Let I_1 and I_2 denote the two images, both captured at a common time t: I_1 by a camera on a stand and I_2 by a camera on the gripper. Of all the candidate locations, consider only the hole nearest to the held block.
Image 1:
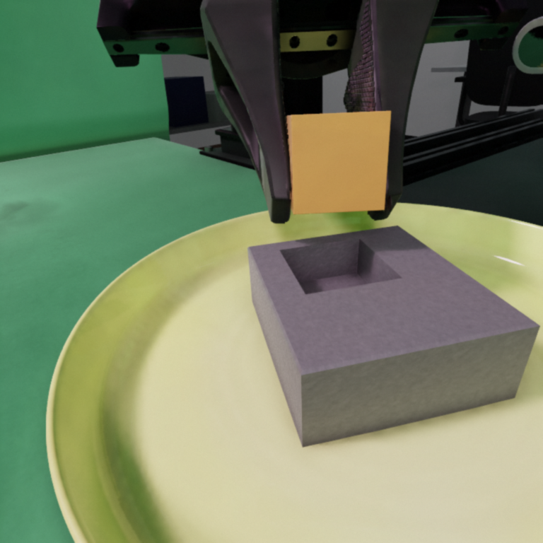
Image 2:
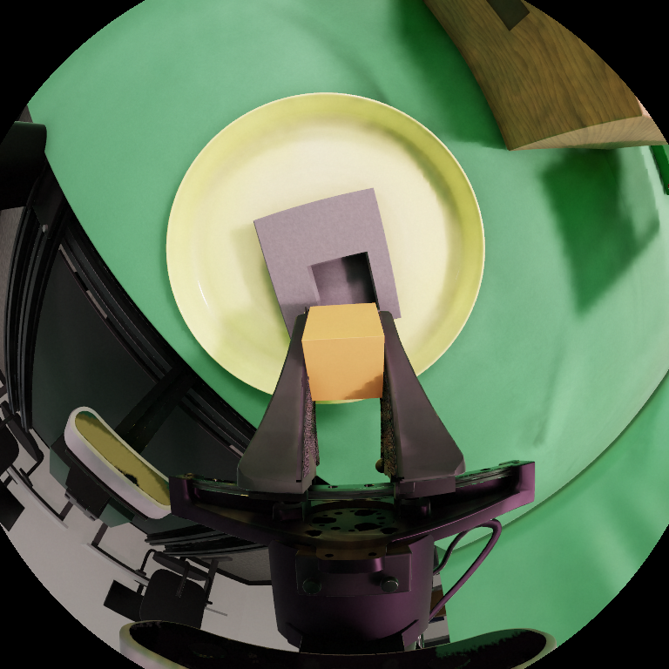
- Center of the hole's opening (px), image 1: [335, 262]
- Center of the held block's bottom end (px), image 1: [330, 203]
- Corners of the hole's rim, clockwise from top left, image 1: [279, 250], [359, 238], [402, 278], [305, 294]
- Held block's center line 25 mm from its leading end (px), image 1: [331, 128]
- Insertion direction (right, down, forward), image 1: [0.05, 0.88, 0.48]
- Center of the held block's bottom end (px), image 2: [344, 333]
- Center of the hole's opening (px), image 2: [344, 288]
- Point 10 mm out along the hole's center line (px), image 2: [344, 292]
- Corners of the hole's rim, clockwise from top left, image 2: [306, 266], [367, 251], [380, 310], [323, 323]
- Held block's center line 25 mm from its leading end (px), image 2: [345, 364]
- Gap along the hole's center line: 14.3 mm
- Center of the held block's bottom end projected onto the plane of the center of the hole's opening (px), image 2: [344, 323]
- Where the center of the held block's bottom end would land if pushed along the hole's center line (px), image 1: [329, 239]

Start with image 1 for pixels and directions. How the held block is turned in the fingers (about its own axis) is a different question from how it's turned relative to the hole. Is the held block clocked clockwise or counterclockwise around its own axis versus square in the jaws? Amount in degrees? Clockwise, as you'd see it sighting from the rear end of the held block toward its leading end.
Counterclockwise, 0.4°

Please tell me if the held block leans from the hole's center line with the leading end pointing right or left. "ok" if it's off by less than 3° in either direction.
ok

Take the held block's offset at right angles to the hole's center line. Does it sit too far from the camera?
Yes.

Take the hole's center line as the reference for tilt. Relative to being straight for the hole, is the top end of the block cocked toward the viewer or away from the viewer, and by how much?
Away from the viewer, 7.4°

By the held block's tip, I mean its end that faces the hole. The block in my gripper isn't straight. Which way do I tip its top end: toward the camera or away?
Toward the camera.

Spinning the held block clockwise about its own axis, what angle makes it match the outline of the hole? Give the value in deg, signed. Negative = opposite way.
-10.1

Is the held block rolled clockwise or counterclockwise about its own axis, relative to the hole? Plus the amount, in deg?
Clockwise, 10.1°
